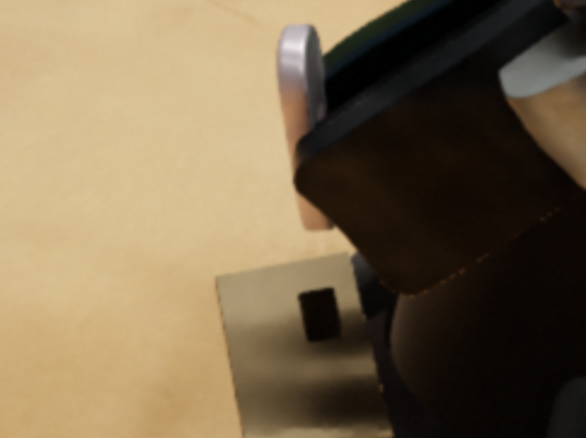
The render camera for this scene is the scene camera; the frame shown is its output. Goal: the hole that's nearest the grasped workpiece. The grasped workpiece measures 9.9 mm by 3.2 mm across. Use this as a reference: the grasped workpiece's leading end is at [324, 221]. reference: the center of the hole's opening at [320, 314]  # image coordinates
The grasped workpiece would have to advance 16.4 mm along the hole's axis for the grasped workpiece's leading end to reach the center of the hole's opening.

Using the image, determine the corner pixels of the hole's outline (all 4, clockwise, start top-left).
[296, 293], [333, 286], [345, 336], [307, 343]

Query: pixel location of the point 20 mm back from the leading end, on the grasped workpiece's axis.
[299, 65]

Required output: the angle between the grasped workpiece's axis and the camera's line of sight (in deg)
59°

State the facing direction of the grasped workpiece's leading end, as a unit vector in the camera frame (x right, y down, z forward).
[0.11, 0.85, 0.51]

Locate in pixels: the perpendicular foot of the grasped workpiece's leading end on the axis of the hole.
[299, 193]

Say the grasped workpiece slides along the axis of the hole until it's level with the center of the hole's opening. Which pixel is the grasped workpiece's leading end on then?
[345, 344]

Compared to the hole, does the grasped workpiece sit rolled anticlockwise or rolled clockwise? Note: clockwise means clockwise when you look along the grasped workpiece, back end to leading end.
clockwise

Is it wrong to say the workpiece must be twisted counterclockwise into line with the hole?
No

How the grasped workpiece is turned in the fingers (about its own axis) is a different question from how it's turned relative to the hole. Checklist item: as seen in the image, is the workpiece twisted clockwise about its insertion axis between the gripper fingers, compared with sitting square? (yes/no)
Yes

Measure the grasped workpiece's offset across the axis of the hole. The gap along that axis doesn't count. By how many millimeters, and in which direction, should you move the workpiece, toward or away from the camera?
7.0 mm away from the camera

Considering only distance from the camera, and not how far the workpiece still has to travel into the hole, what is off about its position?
It is too close to the camera
